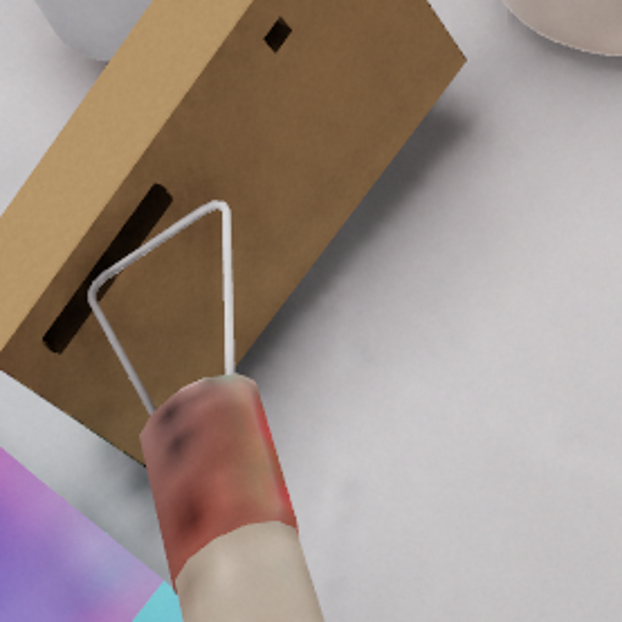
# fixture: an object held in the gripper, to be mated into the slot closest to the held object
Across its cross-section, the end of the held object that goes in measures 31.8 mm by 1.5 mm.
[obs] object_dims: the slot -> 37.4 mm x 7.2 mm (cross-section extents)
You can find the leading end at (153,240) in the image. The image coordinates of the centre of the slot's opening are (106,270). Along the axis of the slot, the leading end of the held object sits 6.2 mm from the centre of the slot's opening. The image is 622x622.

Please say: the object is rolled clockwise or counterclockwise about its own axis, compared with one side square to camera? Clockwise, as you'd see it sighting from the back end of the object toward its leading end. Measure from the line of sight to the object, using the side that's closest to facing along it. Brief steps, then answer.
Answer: Across its leading end, its midline runs from (94,280) to (215,198)
Square to the camera, that would run from (83,260) to (224,219)
So it's rolled about 20° counterclockwise
Answer: Counterclockwise
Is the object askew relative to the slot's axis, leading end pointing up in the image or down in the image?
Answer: Up
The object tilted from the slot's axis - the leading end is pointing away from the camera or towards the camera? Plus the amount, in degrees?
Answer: Away, 20°
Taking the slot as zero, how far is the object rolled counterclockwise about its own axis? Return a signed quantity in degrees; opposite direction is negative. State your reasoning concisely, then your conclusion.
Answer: Across its leading end, its midline runs from (94,280) to (215,198)
Matched to the slot, that would run from (99,285) to (210,193)
So it's rolled about 7° clockwise
Answer: -7
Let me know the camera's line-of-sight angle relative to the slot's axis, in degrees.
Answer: 48°
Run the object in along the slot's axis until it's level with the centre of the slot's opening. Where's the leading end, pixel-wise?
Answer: (134,225)
